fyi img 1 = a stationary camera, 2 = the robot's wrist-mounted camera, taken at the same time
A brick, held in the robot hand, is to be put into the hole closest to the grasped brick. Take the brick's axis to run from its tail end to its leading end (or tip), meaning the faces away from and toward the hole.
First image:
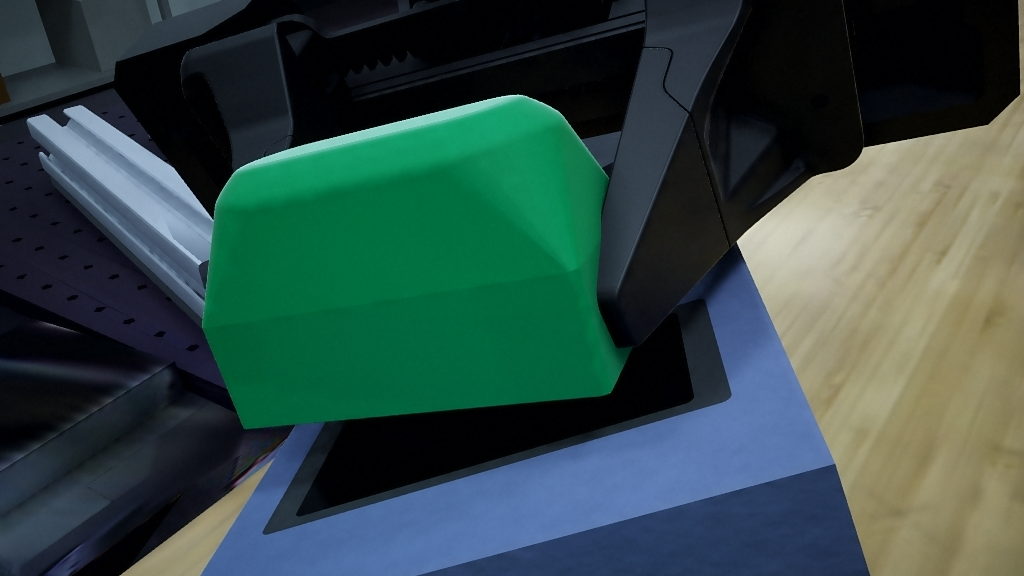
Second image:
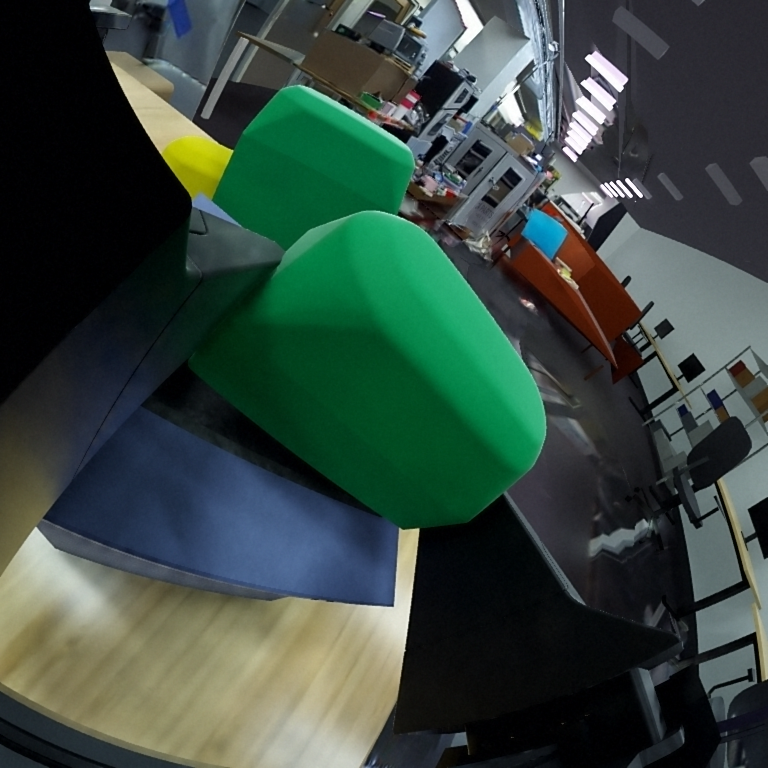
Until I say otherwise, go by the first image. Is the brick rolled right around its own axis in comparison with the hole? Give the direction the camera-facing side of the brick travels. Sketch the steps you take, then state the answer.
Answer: Across its leading end, its midline runs from [292, 385] to [634, 345]
Matched to the hole, that would run from [273, 404] to [638, 326]
So it's rolled about 13° left
Final answer: no

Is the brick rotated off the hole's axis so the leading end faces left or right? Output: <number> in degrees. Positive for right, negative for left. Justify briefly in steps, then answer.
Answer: Leading end at [448, 366]
30 mm back along its center line: [392, 196]
If it were straight, that would be at [373, 203]
The difference has a component of 20.5 px right
At about 6.44 px/mm, that's 20.5 / 6.44 = 3.2 mm
Its tail end leans asin(3.2 / 30) = 6° that way, so its leading end points left
Final answer: -6

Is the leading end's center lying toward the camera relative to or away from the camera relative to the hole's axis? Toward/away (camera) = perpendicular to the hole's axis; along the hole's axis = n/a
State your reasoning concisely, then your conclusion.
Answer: The first image: leading end at [448, 366], hole at [495, 409]
The second image: leading end at [334, 408], hole at [293, 401]
Let g be the gap along the axis, d the offset away from the first image's camera, and s the offset to the right in the first image
s ≈ -4.3 mm
In the first image it looks 9.6 mm out along the axis: 0.91 g + 0.42 d + 0.01 s = 9.6
In the second image it looks 4.9 mm across the axis (down is positive): 0.9 d - 0.44 s = 4.9
Solving: g = 9.1 mm, d = 3.3 mm
Final answer: away
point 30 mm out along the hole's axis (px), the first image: [423, 248]
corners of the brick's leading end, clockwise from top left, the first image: [240, 430], [335, 346], [653, 304], [610, 396]
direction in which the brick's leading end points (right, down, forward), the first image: [0.27, 0.92, 0.30]
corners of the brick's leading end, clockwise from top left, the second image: [263, 273], [428, 433], [405, 531], [184, 364]
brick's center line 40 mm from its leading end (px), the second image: [488, 341]
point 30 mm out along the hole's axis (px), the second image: [395, 360]
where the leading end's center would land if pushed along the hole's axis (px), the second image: [307, 417]
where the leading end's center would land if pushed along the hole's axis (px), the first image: [469, 412]

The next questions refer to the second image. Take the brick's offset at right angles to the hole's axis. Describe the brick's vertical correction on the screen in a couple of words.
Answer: Move it up

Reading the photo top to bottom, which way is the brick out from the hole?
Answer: Toward the bottom
